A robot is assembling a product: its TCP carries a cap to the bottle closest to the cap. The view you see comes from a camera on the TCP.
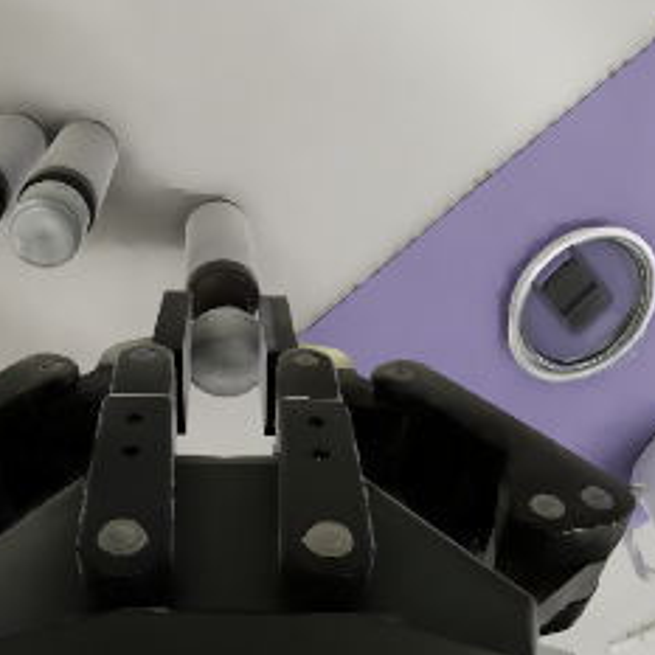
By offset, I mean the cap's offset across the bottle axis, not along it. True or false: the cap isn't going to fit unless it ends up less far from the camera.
False

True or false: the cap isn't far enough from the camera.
True
